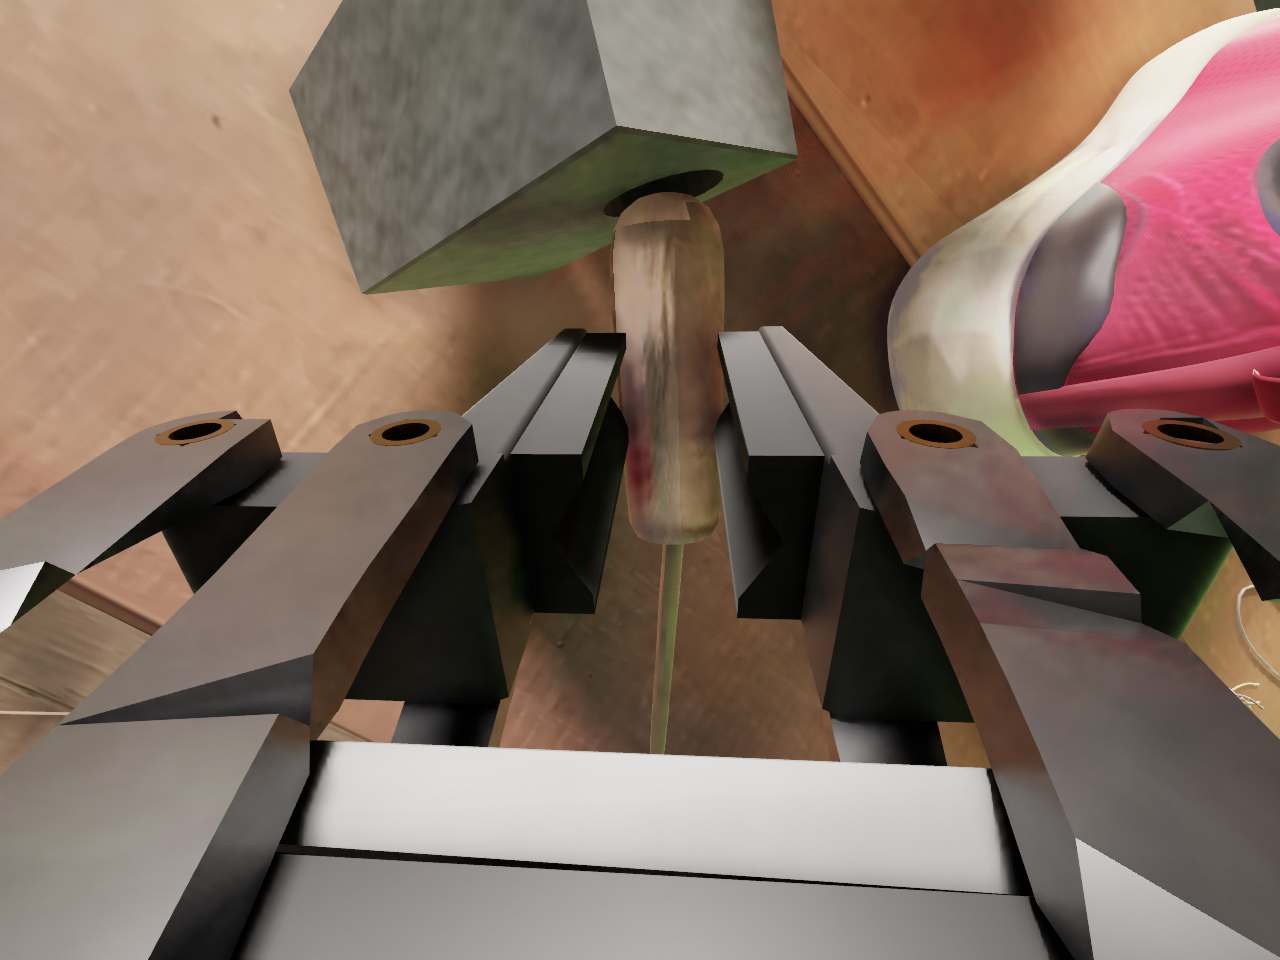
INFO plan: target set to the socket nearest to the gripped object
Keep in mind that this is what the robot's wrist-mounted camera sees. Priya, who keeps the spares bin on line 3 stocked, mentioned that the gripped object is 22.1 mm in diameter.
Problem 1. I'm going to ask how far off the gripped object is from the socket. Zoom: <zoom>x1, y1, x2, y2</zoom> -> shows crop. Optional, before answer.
<zoom>520, 160, 1030, 670</zoom>
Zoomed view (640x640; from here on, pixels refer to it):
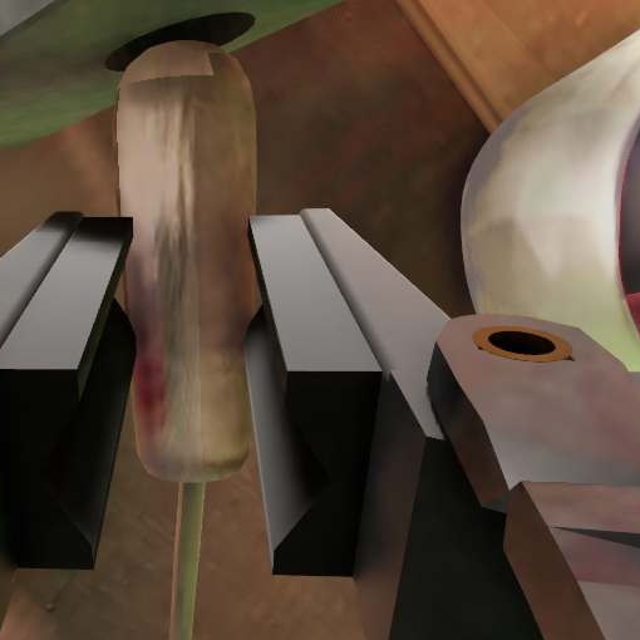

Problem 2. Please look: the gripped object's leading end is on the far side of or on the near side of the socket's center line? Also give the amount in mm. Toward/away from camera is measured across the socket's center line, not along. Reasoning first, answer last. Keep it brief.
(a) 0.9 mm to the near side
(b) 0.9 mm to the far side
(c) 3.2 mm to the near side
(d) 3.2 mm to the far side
Leading end at [181, 45], socket at [179, 44]
Gap along the axis ≈ 1.0 mm
Pushed straight in, it lands at [180, 38]
Its miss has a component of 5.1 px to the near side
Scale that way ≈ 1.59 px/mm
Offset = 5.1 / 1.59 = 3.2 mm
=> c

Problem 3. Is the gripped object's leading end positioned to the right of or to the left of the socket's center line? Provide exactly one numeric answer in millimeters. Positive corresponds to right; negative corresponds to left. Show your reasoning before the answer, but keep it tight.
Leading end at [181, 45], socket at [179, 44]
Gap along the axis ≈ 1.0 mm
Pushed straight in, it lands at [180, 38]
Its miss has a component of 2.3 px right
Scale that way ≈ 6.6 px/mm
Offset = 2.3 / 6.6 = 0.3 mm
=> 0.3

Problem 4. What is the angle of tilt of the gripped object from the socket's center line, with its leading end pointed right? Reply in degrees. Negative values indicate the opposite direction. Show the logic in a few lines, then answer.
Leading end at [181, 45]
50 mm back along its center line: [191, 367]
If it were straight, that would be at [252, 359]
The difference has a component of 61.9 px left
At about 5.94 px/mm, that's 61.9 / 5.94 = 10.4 mm
Its tail end leans asin(10.4 / 50) = 12° that way, so its leading end points right
=> 12

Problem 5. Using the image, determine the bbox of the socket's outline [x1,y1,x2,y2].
[104, 12, 254, 71]

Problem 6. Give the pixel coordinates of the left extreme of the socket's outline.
[104, 67]

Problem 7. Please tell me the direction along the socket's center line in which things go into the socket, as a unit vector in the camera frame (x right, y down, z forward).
[-0.25, -0.94, -0.23]

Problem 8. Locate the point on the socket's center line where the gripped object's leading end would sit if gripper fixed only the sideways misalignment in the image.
[180, 51]
